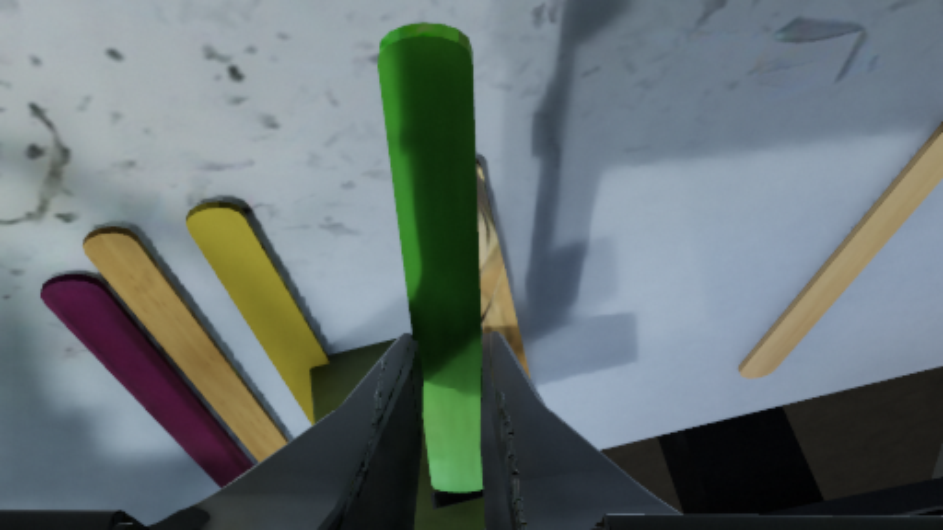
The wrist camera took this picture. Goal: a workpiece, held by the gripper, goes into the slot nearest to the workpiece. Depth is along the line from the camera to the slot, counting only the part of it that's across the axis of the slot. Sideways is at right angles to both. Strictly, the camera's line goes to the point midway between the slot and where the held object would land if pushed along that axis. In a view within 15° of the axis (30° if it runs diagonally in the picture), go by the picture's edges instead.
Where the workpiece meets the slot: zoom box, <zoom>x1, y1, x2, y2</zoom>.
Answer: <zoom>340, 340, 530, 530</zoom>
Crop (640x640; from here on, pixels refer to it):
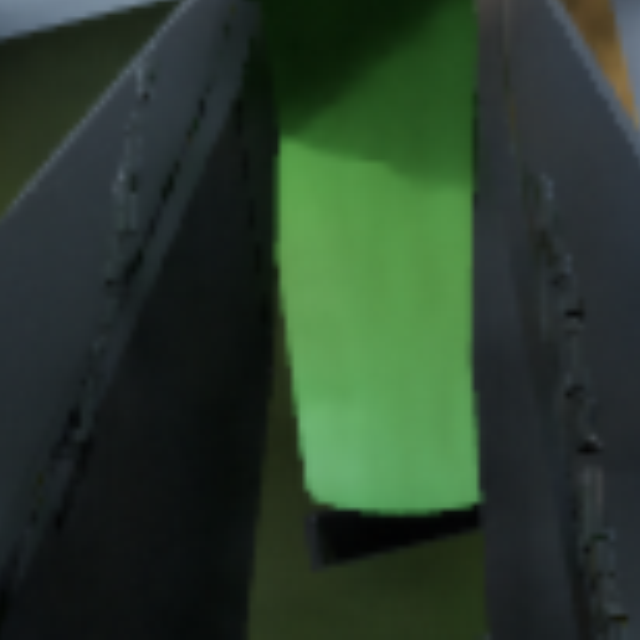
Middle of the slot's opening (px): [418, 516]
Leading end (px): [401, 499]
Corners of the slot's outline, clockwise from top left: [314, 515], [513, 466], [524, 517], [322, 566]
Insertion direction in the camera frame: [0.16, 0.59, 0.79]
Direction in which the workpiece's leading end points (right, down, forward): [0.01, 0.54, 0.84]
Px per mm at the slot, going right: 15.2
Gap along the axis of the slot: 3.8 mm
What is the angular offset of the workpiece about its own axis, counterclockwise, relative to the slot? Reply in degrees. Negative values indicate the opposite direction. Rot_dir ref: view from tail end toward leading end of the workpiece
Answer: -11
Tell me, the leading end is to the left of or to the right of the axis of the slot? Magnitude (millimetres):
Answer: 0.6 mm left
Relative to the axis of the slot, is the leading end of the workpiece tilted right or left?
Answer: Left
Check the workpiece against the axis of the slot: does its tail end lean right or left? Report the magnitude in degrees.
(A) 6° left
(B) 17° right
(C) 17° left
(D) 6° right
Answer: D
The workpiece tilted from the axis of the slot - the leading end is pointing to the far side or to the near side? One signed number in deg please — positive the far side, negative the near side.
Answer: 7
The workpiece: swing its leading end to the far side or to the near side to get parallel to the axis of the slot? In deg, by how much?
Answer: 7° to the near side
